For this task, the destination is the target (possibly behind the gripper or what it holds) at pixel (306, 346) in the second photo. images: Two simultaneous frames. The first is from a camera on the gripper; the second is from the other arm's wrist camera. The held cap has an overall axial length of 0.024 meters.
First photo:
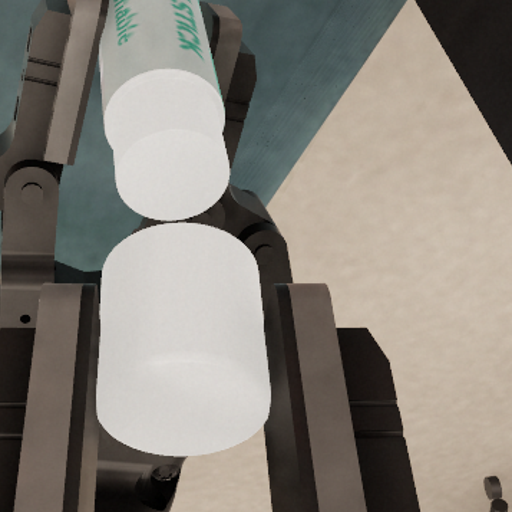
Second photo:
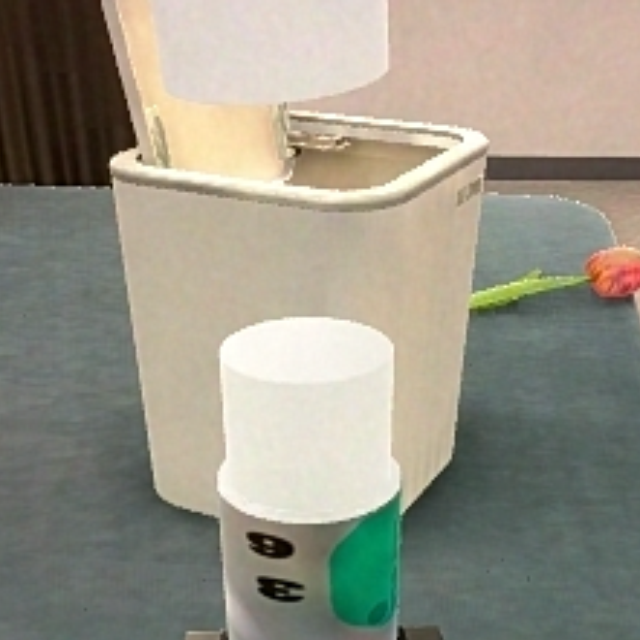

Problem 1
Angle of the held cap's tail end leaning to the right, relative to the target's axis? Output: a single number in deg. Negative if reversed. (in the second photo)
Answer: -4
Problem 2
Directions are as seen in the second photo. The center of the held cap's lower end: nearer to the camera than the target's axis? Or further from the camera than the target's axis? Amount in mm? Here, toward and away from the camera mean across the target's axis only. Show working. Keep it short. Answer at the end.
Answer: The second photo: leading end at [275, 75], target at [306, 346]
The first photo: leading end at [180, 278], target at [173, 178]
Let g be the gap along the axis, d the offset away from the second photo's camera, and s the offset to the right in the second photo
s ≈ -2.7 mm
In the second photo it looks 27.4 mm out along the axis: 0.93 g + 0.38 d = 27.4
In the first photo it looks 14.9 mm out along the axis: 0.63 g - 0.71 d + 0.3 s = 14.9
Solving: g = 28.3 mm, d = 2.9 mm
So: 2.9 mm further
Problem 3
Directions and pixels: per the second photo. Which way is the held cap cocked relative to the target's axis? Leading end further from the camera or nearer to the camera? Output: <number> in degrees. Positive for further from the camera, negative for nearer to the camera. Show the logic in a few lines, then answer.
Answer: If it were straight, the held cap would be seen about 81° from end-on
It's seen about 78° from end-on
Its tail end leans 81 - 78 = 3° nearer to the camera, so its leading end points further from the camera
So: 3
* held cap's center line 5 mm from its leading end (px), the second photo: [270, 21]
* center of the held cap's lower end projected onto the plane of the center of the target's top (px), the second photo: [283, 336]
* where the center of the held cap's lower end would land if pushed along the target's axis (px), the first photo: [163, 161]
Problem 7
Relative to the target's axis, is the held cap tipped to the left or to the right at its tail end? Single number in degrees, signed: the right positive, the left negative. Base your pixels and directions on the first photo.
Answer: -5
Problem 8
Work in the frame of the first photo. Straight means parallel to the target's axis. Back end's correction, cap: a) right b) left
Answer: a
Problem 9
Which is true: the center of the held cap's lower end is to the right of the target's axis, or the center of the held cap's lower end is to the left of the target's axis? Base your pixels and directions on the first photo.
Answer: left
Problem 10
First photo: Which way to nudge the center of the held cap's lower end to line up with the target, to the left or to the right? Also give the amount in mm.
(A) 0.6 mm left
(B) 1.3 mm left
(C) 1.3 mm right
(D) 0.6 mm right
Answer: C
